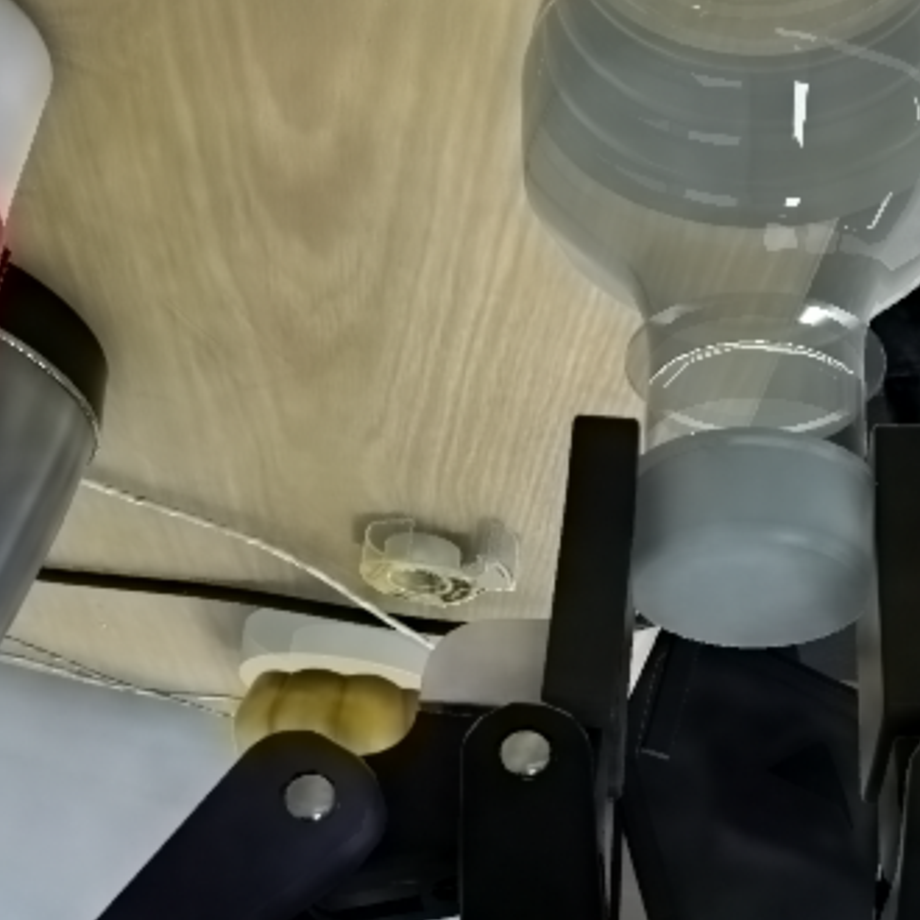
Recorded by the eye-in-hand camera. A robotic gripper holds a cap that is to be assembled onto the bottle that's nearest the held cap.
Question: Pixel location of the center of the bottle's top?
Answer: (755, 399)
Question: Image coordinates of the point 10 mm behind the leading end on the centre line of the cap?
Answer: (749, 578)
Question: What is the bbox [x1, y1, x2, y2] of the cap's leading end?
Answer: [619, 425, 884, 564]
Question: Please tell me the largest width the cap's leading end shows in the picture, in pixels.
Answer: 266
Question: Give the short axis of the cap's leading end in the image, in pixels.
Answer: 138
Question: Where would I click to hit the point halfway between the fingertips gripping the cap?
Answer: (751, 477)
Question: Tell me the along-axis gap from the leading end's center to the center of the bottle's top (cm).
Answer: 1.3
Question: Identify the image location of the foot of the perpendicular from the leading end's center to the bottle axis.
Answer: (754, 501)
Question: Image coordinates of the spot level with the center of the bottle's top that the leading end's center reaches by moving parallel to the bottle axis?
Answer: (752, 397)
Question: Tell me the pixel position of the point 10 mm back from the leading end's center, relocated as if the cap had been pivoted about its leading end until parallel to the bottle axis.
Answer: (750, 582)
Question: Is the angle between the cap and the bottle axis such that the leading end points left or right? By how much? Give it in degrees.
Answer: 1° right
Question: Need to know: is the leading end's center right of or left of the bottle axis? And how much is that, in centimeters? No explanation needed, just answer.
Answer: 0.0 cm
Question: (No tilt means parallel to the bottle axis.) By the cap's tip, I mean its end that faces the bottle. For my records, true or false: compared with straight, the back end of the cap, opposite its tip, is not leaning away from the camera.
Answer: True
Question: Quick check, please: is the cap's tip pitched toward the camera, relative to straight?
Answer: No
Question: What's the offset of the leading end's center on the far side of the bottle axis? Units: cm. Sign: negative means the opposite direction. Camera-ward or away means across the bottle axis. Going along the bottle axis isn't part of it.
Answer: 0.0
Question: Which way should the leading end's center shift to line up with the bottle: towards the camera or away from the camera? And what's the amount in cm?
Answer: 0.0 cm
